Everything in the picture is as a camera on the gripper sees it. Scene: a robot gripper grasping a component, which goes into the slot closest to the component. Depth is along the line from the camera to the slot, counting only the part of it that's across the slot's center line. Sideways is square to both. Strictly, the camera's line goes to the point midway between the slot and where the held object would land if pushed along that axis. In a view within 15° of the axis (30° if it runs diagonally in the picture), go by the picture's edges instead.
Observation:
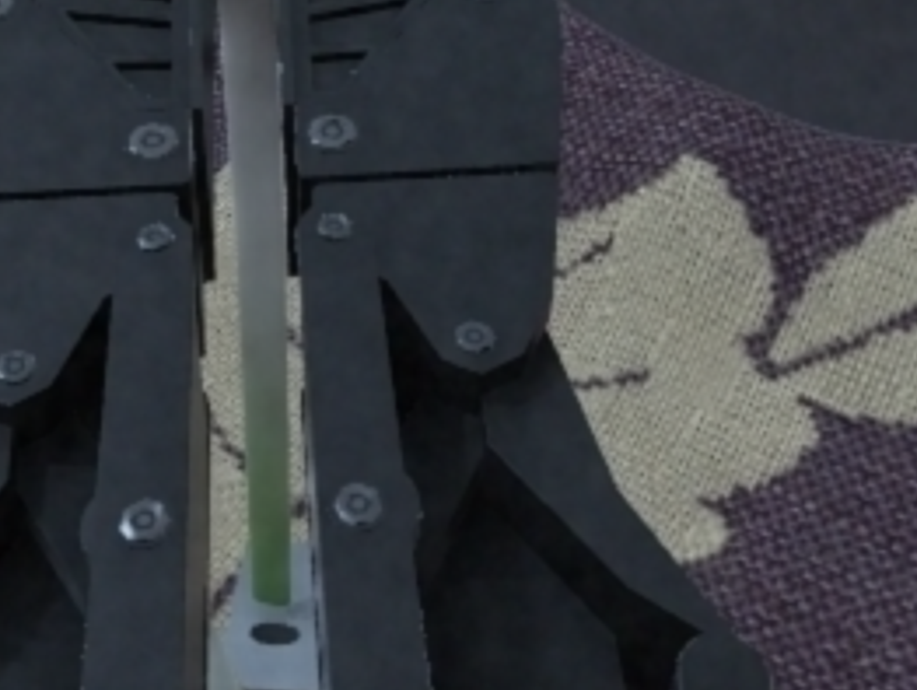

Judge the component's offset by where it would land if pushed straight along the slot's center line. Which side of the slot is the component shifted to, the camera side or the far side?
The far side, 6.3 mm.
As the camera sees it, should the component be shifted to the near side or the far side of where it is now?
the near side
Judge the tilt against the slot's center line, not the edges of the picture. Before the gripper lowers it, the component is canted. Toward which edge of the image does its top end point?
Right
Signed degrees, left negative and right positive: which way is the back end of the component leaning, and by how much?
+11°
